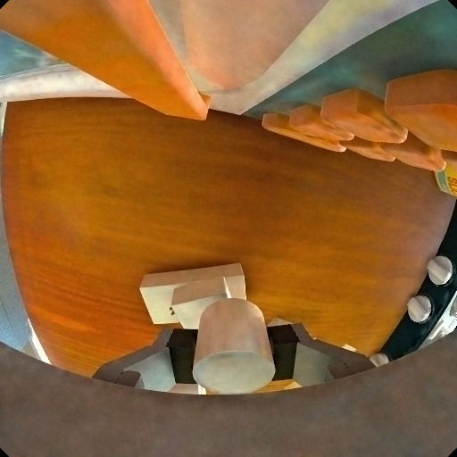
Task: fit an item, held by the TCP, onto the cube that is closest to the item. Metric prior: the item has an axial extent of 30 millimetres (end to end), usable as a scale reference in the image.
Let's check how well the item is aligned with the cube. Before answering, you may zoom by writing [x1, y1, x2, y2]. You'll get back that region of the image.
[100, 190, 320, 410]
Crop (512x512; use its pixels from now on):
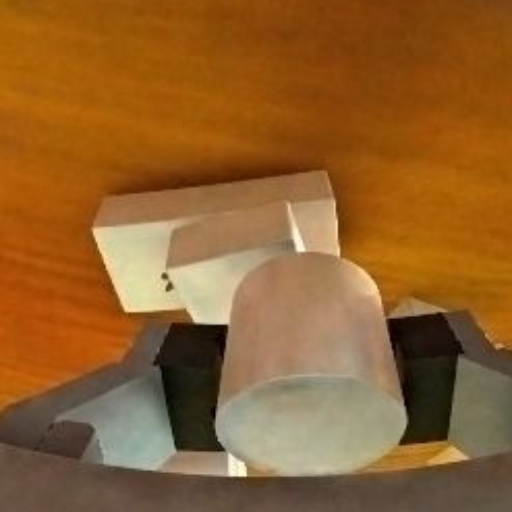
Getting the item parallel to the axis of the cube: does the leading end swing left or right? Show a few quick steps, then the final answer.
Leading end at (306, 310)
20 mm back along its center line: (309, 387)
If it were straight, that would be at (320, 392)
The difference has a component of 10.7 px left
At about 6.07 px/mm, that's 10.7 / 6.07 = 1.8 mm
Its back end leans asin(1.8 / 20) = 5° that way, so its leading end points right
Answer: Left
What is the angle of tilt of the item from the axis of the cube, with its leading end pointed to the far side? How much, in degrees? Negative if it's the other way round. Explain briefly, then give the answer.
Leading end at (306, 310)
20 mm back along its center line: (309, 387)
If it were straight, that would be at (320, 392)
The difference has a component of 5.4 px to the near side
At about 3.27 px/mm, that's 5.4 / 3.27 = 1.7 mm
Its back end leans asin(1.7 / 20) = 5° that way, so its leading end points to the far side
Answer: +5
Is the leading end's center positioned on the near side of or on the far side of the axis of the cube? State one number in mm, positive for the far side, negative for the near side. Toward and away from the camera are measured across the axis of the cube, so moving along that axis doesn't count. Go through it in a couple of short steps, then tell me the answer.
Leading end at (306, 310), cube at (248, 301)
Gap along the axis ≈ 14.4 mm
Pushed straight on, it lands at (298, 263)
Its miss has a component of 33.6 px to the near side
Scale that way ≈ 3.23 px/mm
Offset = 33.6 / 3.23 = 10.4 mm
Answer: -10.4
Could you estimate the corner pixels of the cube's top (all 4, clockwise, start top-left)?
(162, 269), (293, 236), (326, 326), (211, 352)
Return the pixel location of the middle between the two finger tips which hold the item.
(308, 351)
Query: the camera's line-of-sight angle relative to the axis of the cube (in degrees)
45°
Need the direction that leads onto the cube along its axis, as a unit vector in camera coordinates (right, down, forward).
[-0.10, -0.36, 0.93]
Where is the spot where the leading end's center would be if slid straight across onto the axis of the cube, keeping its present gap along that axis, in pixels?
(250, 348)
